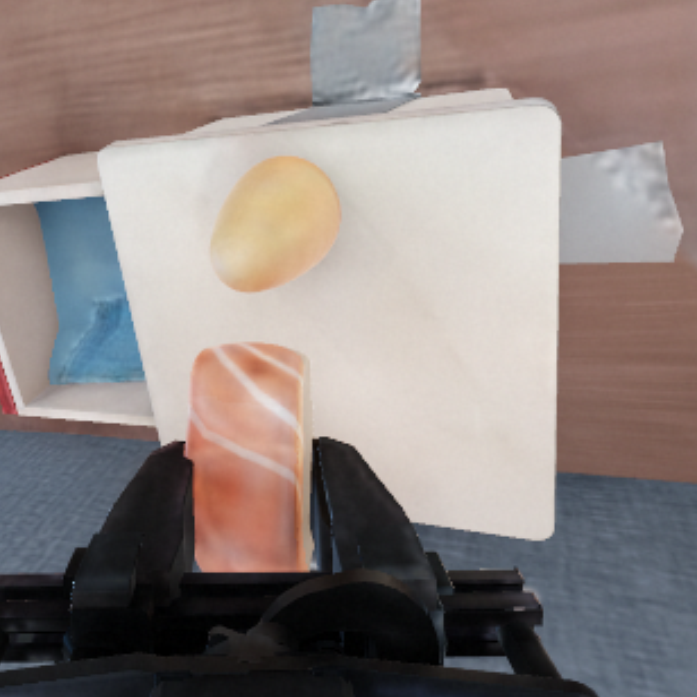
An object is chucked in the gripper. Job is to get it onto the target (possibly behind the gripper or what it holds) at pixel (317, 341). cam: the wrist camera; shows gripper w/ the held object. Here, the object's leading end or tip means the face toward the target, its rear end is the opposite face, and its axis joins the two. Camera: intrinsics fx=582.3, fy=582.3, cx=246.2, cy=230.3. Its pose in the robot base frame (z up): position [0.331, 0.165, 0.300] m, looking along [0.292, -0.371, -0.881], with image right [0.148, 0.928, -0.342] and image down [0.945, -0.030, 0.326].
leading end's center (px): (262, 438)
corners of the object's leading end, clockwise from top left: (208, 344), (310, 345), (318, 537), (216, 527)
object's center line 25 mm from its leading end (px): (239, 477)
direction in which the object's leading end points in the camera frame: [0.25, -0.02, 0.97]
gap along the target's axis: 44 mm
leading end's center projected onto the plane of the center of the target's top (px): (303, 355)
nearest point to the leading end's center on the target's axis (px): (279, 422)
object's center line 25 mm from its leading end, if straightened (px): (229, 505)
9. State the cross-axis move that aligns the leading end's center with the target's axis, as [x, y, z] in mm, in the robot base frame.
[-5.9, 5.7, 0.0]
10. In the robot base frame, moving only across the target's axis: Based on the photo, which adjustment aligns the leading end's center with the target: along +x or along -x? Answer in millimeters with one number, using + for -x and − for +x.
+6
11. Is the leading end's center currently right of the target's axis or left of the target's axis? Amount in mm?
left, 2 mm
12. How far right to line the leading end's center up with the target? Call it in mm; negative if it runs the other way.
+2
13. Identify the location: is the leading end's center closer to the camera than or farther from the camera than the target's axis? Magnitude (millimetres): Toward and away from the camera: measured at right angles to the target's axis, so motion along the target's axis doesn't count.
farther, 8 mm
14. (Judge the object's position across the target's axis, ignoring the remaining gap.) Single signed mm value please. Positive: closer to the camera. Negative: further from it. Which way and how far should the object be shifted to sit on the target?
8
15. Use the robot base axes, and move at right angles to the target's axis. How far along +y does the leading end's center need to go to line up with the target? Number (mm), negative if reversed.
+6
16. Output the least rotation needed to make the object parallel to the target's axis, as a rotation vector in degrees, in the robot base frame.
[8, 18, 0]
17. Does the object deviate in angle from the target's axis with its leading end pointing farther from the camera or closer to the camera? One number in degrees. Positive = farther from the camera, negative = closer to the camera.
+19
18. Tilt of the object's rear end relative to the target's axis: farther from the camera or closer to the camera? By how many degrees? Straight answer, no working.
closer, 19 degrees
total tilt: 19 degrees
